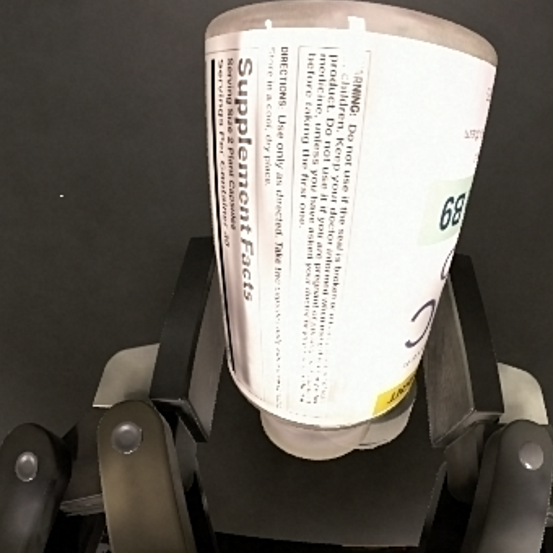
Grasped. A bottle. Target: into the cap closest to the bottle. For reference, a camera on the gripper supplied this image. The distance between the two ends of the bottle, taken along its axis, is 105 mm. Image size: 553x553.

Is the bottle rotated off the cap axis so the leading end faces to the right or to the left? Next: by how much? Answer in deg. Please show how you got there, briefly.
Leading end at (316, 412)
50 mm back along its center line: (329, 274)
If it were straight, that would be at (315, 272)
The difference has a component of 14.0 px to the right
At about 4.37 px/mm, that's 14.0 / 4.37 = 3.2 mm
Its back end leans asin(3.2 / 50) = 4° that way, so its leading end points to the left
=> Left, 4°

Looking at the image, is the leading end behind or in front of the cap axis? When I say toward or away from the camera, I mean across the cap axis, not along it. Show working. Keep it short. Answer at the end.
Leading end at (316, 412), cap at (362, 380)
Gap along the axis ≈ 4.1 mm
Pushed straight in, it lands at (316, 420)
Its miss has a component of 43.0 px toward the viewer
Scale that way ≈ 2.19 px/mm
Offset = 43.0 / 2.19 = 19.6 mm
=> In front

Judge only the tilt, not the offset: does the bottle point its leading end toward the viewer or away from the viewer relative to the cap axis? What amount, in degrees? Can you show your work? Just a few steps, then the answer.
If it were straight, the bottle would be seen about 39° from end-on
It's seen about 38° from end-on
Its back end leans 39 - 38 = 1° toward the viewer, so its leading end points away from the viewer
=> Away, 1°

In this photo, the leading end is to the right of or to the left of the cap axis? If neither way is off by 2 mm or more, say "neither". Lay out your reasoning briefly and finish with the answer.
Leading end at (316, 412), cap at (362, 380)
Gap along the axis ≈ 4.1 mm
Pushed straight in, it lands at (316, 420)
Its miss has a component of 43.3 px to the left
Scale that way ≈ 2.93 px/mm
Offset = 43.3 / 2.93 = 14.8 mm
=> Left

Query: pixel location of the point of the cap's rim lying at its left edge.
(313, 377)

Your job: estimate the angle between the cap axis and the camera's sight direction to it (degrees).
45°

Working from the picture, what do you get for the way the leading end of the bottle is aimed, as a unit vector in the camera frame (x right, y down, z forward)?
[-0.06, 0.72, 0.69]

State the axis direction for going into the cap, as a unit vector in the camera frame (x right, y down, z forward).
[0.00, 0.73, 0.68]
